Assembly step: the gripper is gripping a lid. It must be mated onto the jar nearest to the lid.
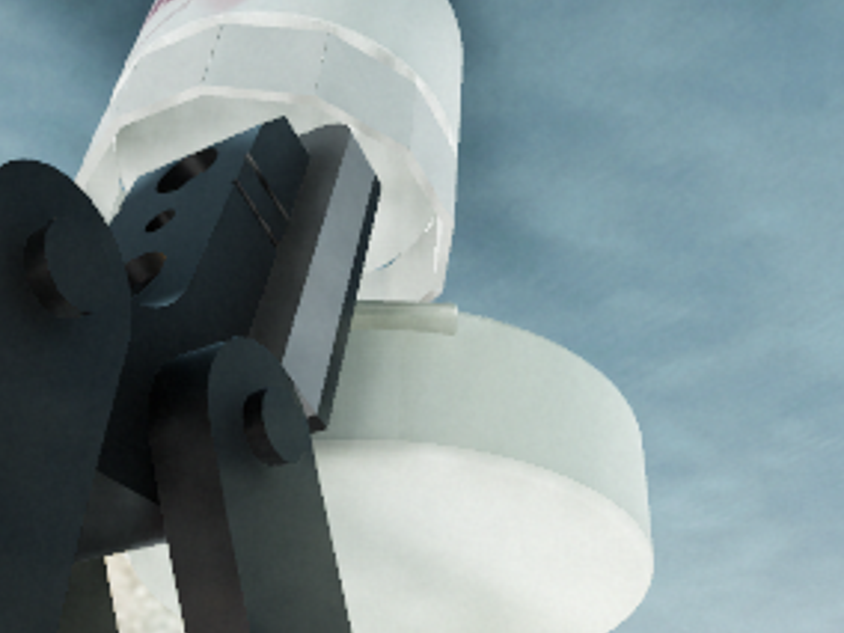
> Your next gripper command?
Shift the lid 20.2 mm to the left and 5.1 mm further from the camera. Then push it straight on.

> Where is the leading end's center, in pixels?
(395, 458)

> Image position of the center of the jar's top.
(259, 238)

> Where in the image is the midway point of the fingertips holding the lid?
(403, 330)

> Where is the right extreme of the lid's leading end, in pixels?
(627, 484)

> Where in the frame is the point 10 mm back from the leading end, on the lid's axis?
(390, 539)

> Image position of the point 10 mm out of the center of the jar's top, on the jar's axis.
(247, 295)

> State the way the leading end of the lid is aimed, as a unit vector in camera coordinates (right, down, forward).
[0.03, -0.72, 0.69]

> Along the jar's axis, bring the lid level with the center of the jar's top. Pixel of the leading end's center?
(414, 236)
